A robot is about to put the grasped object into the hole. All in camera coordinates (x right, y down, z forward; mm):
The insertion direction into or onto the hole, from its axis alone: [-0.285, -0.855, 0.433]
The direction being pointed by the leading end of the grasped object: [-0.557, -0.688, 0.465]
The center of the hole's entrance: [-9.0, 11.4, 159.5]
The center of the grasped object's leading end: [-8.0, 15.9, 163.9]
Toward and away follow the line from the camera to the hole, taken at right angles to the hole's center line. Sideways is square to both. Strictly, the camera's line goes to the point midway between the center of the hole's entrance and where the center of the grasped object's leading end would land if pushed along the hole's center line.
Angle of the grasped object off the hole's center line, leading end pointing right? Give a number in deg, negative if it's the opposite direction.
-17.8
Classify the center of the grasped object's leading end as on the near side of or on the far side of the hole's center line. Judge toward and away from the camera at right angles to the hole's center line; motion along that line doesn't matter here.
far side
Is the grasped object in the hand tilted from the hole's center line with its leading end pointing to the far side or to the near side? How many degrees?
5.2° to the far side
